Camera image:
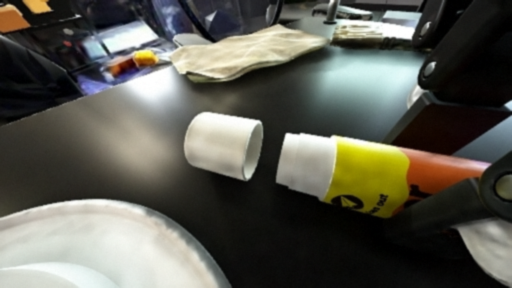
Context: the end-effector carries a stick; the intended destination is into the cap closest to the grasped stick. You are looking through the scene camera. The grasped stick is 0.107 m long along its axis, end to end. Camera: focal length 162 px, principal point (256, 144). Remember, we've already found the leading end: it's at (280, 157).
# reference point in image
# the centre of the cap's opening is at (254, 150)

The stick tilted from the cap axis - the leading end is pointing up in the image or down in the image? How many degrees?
0°

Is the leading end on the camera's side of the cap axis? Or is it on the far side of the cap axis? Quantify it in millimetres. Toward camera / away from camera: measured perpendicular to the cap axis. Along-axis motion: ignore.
camera's side, 0.4 mm

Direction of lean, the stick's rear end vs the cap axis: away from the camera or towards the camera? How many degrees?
away, 1°
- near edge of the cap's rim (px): (246, 149)
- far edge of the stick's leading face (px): (282, 157)
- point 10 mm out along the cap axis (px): (273, 155)
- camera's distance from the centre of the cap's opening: 8.1 cm
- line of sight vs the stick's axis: 86°
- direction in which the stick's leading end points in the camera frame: [-0.95, -0.20, 0.23]
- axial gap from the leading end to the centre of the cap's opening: 13.4 mm
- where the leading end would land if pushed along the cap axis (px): (253, 151)
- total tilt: 1°
